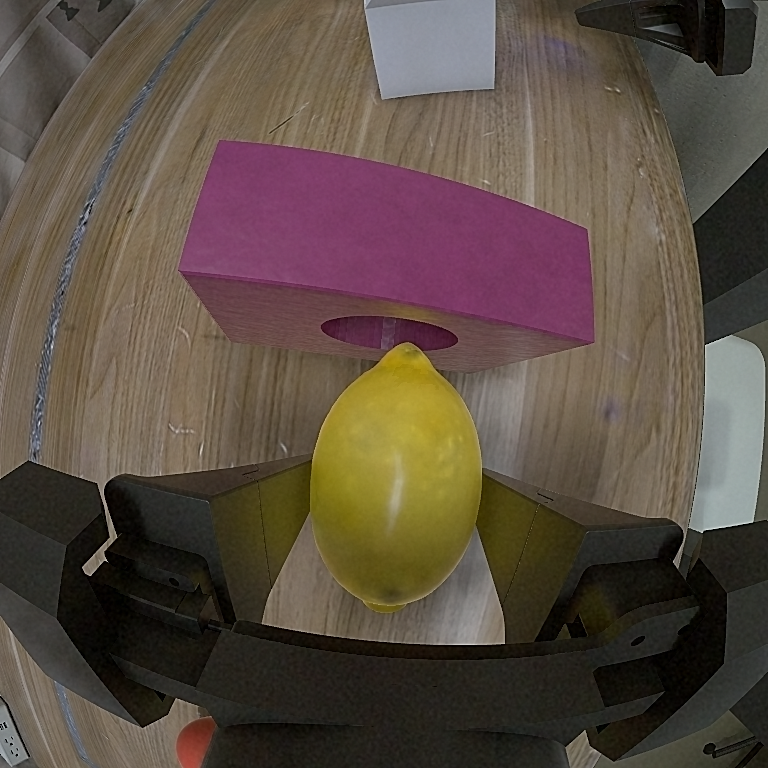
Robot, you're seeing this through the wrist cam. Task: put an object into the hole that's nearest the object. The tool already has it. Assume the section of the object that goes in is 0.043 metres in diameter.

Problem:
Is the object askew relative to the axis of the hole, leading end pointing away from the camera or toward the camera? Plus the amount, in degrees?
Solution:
toward, 9°

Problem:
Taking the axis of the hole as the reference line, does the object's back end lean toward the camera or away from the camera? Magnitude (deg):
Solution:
away, 9°

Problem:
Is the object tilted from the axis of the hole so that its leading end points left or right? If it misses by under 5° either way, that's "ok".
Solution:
ok

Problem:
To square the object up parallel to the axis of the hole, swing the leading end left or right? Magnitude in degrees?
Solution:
right, 1°

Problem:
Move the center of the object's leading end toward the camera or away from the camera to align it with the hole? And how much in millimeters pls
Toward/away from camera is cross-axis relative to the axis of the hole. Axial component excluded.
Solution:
toward, 2.5 mm

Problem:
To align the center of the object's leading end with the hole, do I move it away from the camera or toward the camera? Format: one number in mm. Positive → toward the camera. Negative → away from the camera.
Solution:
2.5

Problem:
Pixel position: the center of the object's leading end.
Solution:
(407, 342)

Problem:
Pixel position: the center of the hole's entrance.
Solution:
(389, 336)

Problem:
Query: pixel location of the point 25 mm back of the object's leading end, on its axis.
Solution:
(401, 418)

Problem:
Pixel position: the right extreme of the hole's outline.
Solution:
(457, 342)

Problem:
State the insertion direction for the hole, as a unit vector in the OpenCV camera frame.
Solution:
[0.10, -0.99, 0.11]

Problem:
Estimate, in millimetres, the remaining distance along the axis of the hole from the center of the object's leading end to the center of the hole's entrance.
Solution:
0.9 mm

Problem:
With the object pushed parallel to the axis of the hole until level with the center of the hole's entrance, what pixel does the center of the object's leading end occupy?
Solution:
(407, 339)

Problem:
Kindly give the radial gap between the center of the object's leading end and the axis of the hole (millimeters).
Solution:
6.7 mm
